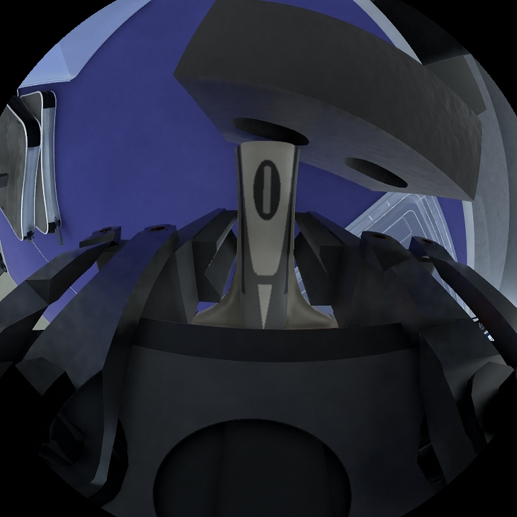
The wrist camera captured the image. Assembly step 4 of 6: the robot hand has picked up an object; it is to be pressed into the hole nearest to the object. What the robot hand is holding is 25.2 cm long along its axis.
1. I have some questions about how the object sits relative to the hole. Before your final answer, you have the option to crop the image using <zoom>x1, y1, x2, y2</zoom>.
<zoom>140, 50, 420, 330</zoom>
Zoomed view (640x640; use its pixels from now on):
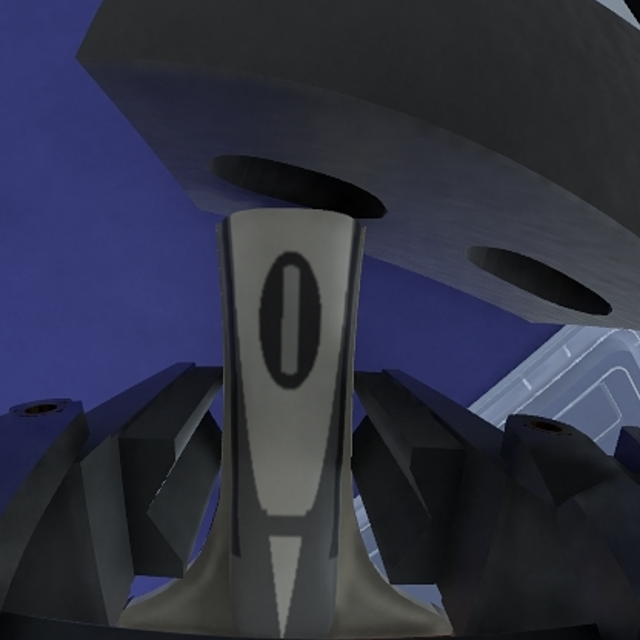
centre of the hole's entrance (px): (296, 187)
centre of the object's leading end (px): (290, 226)
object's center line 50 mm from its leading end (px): (287, 433)
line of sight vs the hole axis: 73.2 deg
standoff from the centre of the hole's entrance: 6 mm
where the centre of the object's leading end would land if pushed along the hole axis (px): (297, 203)
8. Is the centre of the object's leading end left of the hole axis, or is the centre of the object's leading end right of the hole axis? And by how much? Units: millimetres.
right, 1 mm
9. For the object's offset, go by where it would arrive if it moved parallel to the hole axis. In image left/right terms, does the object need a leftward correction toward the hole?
Yes
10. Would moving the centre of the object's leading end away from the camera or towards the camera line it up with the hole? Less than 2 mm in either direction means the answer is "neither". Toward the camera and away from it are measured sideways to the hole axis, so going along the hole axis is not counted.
towards
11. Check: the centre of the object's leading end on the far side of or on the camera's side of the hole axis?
far side
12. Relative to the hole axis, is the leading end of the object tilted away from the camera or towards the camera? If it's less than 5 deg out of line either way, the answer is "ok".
away
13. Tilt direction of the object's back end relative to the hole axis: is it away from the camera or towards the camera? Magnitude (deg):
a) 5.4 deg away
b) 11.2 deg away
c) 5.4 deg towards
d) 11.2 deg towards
d
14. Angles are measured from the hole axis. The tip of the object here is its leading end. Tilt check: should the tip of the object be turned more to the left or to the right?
right
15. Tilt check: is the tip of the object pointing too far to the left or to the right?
left
